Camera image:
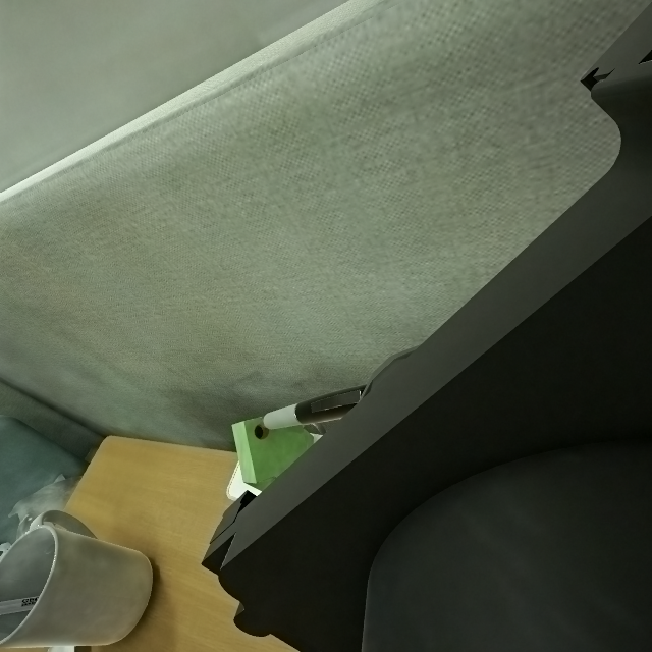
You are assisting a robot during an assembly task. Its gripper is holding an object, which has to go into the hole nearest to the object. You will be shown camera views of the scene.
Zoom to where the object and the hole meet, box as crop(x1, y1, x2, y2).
crop(220, 380, 330, 490)
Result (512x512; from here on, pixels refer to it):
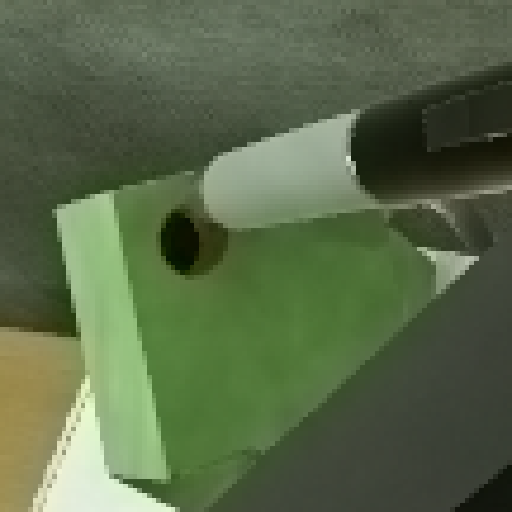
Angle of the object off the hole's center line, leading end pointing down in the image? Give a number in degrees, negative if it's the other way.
0
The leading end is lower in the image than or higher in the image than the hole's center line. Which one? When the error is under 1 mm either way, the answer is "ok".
Higher
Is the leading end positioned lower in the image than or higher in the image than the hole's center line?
Higher
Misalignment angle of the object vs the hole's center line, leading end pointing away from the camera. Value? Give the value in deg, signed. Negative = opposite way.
0
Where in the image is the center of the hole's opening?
(194, 238)
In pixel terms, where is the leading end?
(190, 201)
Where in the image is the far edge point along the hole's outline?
(226, 230)
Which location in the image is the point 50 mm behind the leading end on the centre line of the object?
(331, 167)
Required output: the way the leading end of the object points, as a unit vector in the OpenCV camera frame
[-0.48, 0.29, 0.83]
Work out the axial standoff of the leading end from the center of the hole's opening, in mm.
2.5 mm
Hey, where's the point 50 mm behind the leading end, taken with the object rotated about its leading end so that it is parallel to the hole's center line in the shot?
(333, 163)
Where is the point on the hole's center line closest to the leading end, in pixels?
(200, 237)
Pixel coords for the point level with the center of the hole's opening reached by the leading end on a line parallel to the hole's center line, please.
(184, 203)
